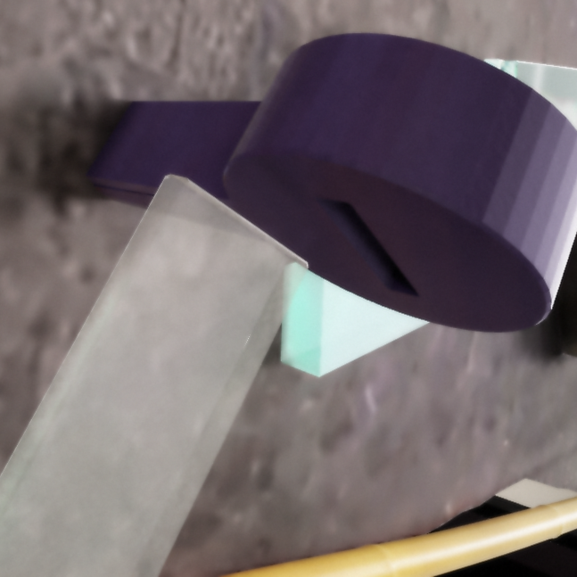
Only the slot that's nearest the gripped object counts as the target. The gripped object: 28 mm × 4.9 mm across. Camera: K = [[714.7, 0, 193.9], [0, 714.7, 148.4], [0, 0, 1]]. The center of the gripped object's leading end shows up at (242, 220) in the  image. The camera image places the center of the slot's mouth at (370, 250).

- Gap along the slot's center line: 7.7 mm
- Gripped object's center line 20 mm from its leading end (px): (177, 346)
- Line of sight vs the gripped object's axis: 81°
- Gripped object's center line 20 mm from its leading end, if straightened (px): (177, 345)
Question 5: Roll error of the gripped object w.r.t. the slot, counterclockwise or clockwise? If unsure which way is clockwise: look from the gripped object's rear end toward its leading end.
Counterclockwise
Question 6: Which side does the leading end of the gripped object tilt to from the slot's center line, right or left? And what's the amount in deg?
1° right
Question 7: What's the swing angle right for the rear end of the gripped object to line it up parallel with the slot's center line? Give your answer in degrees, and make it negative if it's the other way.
1
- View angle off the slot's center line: 70°
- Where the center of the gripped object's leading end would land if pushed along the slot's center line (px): (265, 176)
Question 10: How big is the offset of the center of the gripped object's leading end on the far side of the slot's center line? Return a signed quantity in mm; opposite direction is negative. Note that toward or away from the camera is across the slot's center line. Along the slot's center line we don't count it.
-8.7
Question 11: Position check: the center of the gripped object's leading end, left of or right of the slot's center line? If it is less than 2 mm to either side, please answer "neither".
Left
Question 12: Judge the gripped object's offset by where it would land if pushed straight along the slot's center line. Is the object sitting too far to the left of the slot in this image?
Yes
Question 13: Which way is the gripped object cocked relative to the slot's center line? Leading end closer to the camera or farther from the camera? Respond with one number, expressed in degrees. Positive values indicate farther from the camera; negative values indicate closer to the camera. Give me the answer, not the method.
-9
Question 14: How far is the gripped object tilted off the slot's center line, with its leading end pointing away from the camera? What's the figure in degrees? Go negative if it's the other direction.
-9
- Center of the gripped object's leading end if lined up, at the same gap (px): (351, 294)
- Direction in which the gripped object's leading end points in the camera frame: [0.47, -0.86, 0.21]
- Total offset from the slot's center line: 20.8 mm
